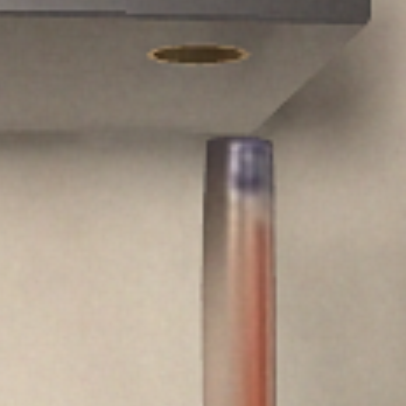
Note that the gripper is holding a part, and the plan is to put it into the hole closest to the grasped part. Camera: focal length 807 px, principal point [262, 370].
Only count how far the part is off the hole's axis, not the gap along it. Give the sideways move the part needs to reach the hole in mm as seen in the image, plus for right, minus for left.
-5 mm

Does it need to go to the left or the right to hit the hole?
left

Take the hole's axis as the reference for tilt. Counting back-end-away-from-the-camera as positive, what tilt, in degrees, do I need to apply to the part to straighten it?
6 degrees

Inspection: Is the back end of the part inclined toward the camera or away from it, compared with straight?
The back end is inclined 6° toward the camera.

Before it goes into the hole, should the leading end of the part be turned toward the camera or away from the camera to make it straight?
toward

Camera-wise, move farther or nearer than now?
Nearer
